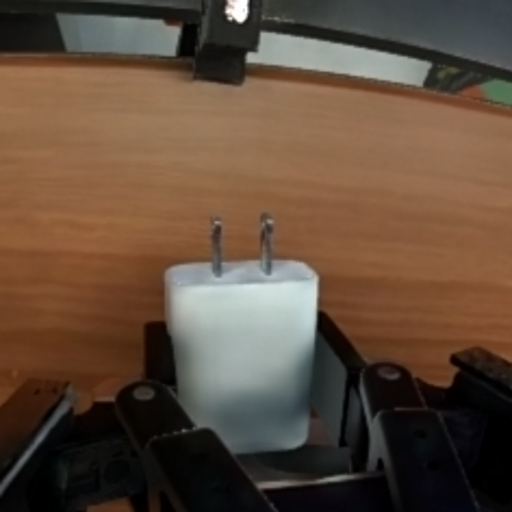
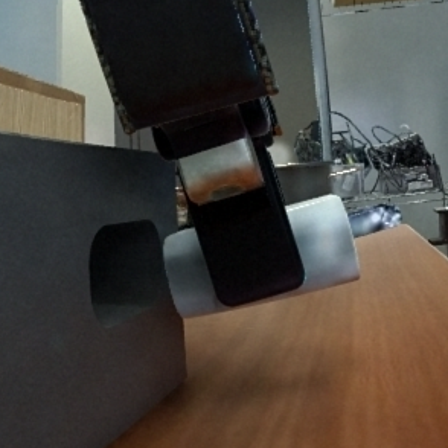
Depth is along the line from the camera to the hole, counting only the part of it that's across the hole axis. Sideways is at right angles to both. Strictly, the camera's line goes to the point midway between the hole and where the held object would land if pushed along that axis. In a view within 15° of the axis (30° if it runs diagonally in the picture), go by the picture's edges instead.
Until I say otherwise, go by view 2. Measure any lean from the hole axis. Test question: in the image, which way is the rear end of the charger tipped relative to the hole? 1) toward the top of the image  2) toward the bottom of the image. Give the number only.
1
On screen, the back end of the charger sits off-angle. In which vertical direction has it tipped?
Up
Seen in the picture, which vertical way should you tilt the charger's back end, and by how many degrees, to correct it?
Down, 11.7°
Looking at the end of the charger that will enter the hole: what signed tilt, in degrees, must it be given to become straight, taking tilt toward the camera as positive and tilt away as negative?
-8.2°
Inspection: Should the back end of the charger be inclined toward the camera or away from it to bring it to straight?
The back end should be inclined 8.2° toward the camera.
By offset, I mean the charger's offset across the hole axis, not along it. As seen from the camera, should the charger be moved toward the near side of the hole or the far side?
near
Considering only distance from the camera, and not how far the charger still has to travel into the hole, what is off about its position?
It is too far from the camera
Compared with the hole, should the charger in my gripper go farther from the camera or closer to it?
It should go closer to the camera.
